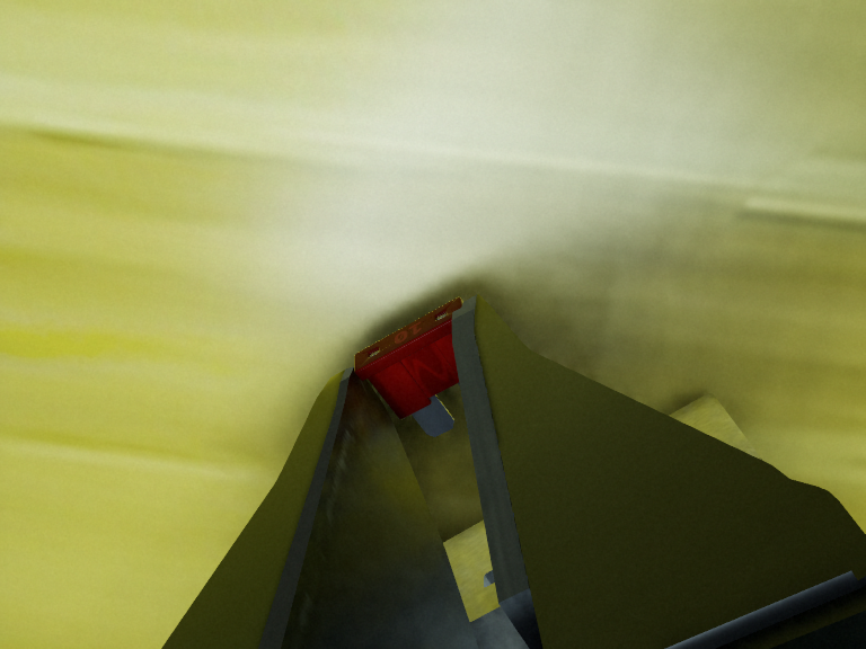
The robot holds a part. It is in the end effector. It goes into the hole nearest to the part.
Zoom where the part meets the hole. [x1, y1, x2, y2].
[300, 229, 720, 649]
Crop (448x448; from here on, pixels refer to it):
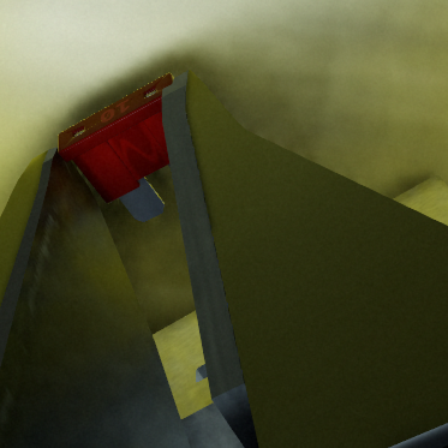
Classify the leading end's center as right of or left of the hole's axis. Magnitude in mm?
right, 4.1 mm
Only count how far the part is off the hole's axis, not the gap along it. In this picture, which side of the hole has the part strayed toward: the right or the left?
It has strayed toward the right.
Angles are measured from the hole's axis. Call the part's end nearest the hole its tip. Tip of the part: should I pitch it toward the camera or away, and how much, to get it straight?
Toward, 18°
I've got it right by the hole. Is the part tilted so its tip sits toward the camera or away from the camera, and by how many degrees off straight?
Tip away from the camera, 18°
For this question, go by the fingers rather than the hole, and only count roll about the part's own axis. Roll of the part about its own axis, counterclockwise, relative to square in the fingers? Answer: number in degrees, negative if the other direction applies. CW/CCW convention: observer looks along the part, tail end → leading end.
0
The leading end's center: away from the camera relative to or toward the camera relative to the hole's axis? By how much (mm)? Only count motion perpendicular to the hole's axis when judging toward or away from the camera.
away, 5.2 mm
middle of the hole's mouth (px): x=248, y=347
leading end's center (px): x=179, y=202
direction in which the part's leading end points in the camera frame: [0.51, 0.72, 0.47]
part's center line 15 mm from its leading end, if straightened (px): x=125, y=124
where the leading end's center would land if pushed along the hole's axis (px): x=260, y=319
